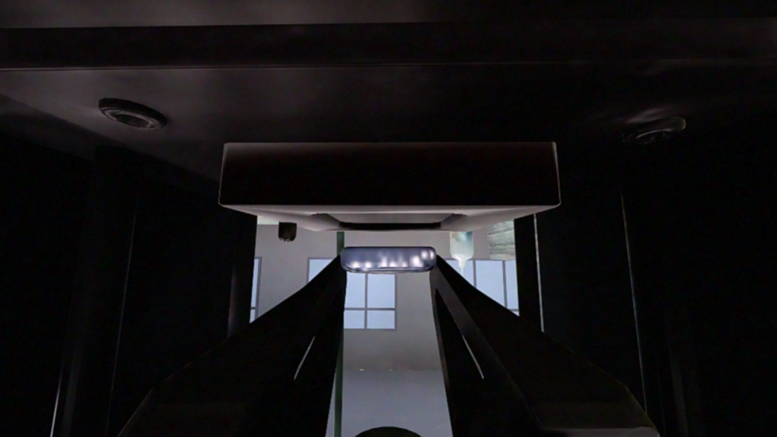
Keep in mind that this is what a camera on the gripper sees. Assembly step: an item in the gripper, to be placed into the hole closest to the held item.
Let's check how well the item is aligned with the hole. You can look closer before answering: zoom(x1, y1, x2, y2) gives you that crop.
zoom(220, 30, 520, 330)
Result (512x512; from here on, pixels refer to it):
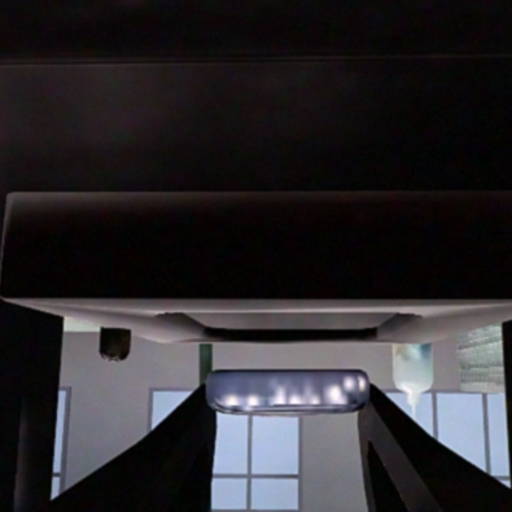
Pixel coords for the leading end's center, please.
(286, 370)
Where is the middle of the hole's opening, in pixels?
(289, 330)
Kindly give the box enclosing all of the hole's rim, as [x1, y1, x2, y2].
[139, 311, 437, 340]
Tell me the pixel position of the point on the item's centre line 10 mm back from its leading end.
(286, 408)
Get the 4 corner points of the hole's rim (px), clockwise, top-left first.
(139, 311), (437, 312), (378, 340), (205, 340)
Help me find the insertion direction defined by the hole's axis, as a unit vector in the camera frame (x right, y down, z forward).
[0.01, -0.99, 0.13]
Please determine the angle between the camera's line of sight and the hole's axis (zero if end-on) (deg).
84
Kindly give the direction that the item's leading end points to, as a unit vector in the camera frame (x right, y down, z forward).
[0.00, -0.99, 0.13]
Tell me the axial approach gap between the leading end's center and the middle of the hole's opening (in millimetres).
8.4
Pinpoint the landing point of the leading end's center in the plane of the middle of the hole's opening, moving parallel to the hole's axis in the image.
(286, 339)
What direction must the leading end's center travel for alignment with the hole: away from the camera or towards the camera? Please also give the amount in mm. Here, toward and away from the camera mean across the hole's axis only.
Can't tell exactly from this view: somewhere between 30.0 mm towards and 18.0 mm towards. I'd look again from closer, or from another side.
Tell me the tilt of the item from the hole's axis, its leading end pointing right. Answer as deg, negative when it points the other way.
-1
